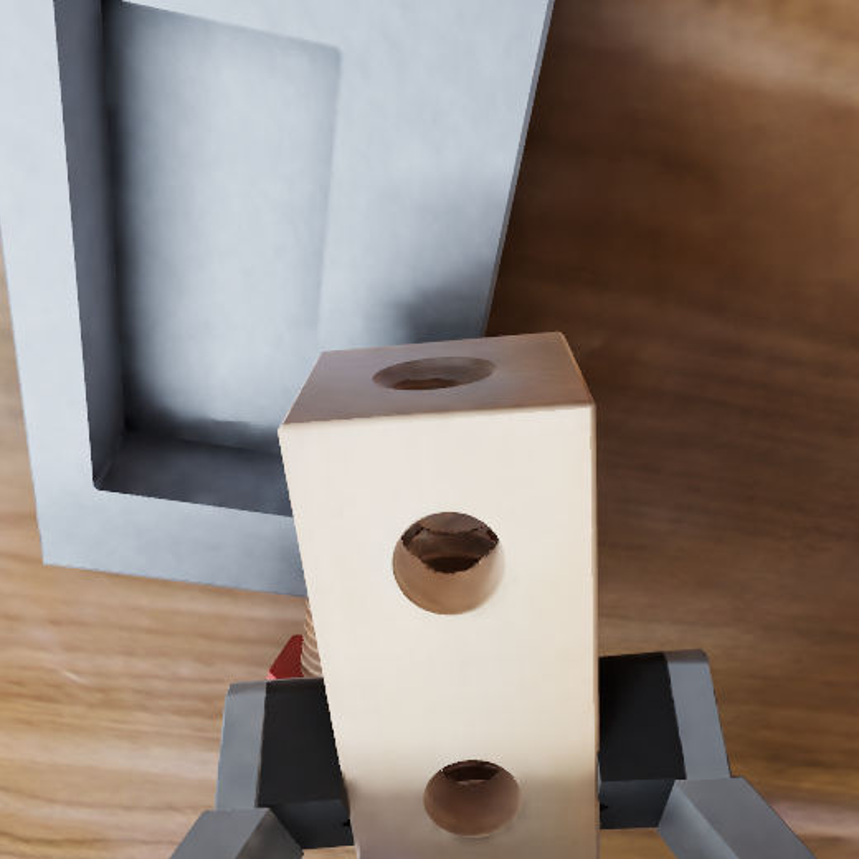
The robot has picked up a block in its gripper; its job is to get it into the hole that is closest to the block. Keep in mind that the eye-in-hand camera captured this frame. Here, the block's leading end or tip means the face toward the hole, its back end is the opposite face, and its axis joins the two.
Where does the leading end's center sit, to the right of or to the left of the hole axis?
right
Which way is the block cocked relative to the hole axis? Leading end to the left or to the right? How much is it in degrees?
4 degrees right
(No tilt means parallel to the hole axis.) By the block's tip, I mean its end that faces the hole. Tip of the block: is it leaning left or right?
Right.
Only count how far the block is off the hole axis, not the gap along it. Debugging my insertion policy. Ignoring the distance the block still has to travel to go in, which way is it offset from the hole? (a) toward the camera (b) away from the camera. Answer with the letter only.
b
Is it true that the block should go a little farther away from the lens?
No
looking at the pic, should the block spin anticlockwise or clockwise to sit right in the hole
clockwise
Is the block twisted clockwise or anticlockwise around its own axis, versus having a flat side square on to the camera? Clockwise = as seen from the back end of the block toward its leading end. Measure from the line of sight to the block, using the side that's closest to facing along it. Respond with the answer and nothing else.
anticlockwise
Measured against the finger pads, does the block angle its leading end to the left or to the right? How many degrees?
0 degrees
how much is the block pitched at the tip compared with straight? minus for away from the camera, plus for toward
-10°
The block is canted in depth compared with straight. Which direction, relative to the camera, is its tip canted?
Away from the camera
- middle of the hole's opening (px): (199, 301)
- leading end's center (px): (461, 569)
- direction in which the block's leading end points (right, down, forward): [0.00, -0.50, 0.87]
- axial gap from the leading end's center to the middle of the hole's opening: 16.5 mm
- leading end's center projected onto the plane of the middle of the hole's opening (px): (458, 503)
